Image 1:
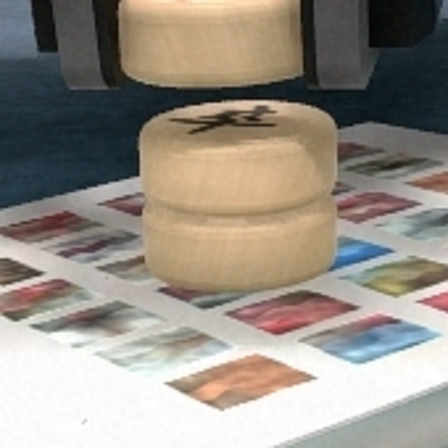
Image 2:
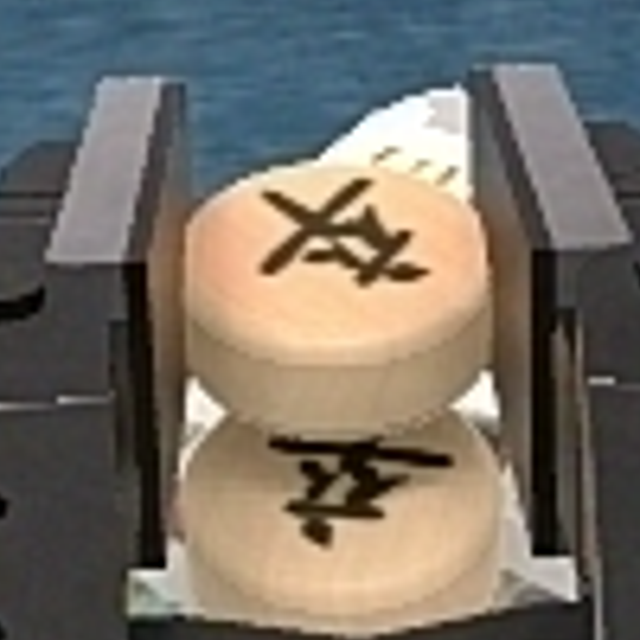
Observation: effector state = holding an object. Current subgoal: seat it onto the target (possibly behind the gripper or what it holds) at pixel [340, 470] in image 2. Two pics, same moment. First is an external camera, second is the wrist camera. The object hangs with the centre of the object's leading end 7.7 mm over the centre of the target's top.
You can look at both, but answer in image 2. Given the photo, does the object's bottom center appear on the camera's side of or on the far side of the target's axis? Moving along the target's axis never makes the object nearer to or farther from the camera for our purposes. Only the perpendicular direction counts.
far side
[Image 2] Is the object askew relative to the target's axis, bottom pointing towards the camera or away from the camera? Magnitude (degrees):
0°
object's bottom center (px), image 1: [223, 69]
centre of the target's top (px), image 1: [236, 119]
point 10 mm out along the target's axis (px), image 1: [234, 41]
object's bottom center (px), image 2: [337, 342]
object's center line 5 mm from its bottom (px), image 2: [335, 291]
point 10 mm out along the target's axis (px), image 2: [337, 368]
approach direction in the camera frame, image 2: [0.04, 0.91, 0.40]
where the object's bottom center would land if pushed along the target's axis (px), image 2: [340, 418]
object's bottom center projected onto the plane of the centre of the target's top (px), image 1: [225, 130]
